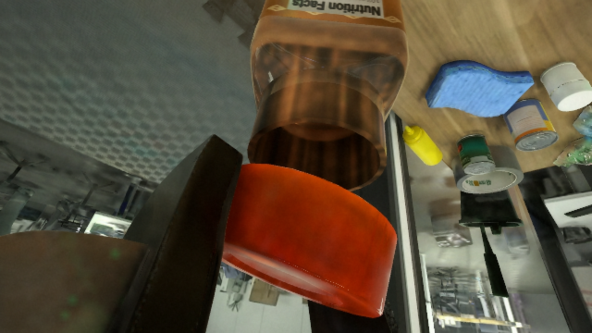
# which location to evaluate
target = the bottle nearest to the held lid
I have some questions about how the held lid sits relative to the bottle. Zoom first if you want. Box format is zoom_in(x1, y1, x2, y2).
zoom_in(110, 10, 430, 330)
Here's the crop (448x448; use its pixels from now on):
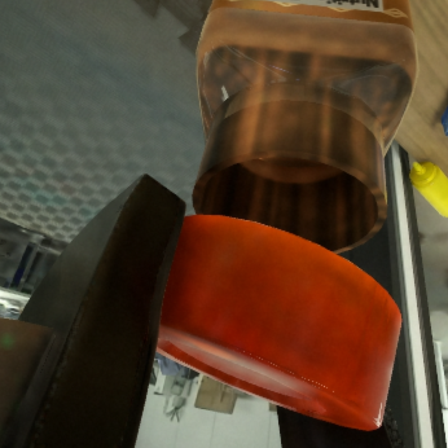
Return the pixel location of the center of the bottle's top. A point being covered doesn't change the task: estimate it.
x=285, y=216
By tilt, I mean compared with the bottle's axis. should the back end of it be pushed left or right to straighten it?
right
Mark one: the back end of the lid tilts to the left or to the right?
left
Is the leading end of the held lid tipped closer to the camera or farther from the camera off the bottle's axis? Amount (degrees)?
1 deg farther
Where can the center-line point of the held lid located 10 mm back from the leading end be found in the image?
x=248, y=344
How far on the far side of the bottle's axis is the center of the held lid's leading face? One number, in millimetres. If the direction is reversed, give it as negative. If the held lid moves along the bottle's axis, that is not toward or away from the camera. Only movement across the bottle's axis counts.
1.8
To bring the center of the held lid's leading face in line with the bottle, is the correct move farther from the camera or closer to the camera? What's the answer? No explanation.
closer
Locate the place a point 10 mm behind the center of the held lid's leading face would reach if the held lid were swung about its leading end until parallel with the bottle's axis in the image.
x=262, y=348
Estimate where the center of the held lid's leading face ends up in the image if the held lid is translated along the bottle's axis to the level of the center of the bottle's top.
x=276, y=220
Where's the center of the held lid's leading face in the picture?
x=268, y=290
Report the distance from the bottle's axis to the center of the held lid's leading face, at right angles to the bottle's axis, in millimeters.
2.5
